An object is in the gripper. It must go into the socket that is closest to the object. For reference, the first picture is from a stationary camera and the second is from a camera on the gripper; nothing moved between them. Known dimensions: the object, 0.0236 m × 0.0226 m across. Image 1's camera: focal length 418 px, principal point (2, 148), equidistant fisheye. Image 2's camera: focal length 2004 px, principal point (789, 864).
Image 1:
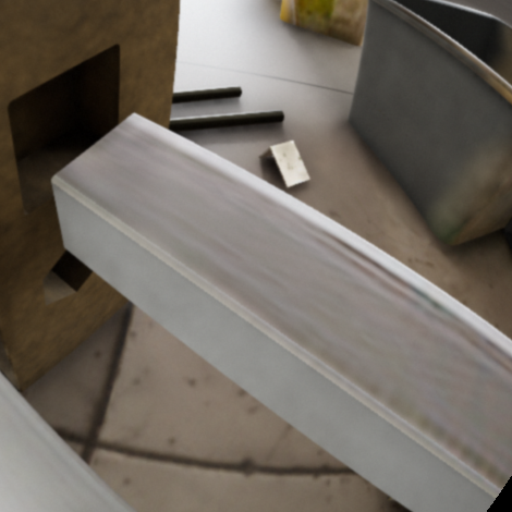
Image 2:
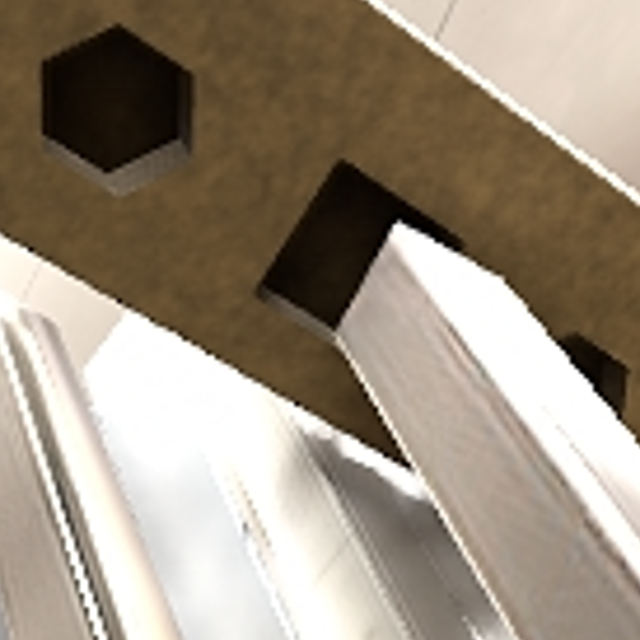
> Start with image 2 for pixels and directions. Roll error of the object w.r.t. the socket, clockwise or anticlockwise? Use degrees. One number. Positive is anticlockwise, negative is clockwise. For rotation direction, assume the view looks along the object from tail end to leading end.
4.7

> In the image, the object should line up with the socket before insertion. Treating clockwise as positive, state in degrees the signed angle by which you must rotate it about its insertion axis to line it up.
+4.7°

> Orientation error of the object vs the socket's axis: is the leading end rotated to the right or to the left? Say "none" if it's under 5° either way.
none

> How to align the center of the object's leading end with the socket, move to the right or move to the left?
Left

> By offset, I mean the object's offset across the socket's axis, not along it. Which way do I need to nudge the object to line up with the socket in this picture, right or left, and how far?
Left, 8.3 mm

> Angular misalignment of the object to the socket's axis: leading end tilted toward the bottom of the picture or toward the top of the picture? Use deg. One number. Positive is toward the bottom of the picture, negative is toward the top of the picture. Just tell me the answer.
0.4

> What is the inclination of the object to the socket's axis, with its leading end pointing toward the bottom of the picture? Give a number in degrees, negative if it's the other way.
0.4

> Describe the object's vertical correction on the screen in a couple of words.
Move it up
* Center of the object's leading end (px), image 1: (100, 183)
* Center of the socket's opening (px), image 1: (72, 130)
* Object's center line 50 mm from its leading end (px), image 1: (313, 325)
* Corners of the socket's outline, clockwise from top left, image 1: (6, 103), (119, 42), (117, 149), (24, 216)
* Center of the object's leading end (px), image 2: (419, 308)
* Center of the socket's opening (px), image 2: (361, 268)
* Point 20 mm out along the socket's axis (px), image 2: (388, 305)
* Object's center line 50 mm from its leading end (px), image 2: (492, 411)
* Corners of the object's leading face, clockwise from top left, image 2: (397, 220), (505, 281), (441, 392), (333, 337)
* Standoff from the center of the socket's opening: 6.9 mm
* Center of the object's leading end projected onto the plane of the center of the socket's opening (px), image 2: (410, 296)
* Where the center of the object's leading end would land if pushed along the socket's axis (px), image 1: (76, 167)

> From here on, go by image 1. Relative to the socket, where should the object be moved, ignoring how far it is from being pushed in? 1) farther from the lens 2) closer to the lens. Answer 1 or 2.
2

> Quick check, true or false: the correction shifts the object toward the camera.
True
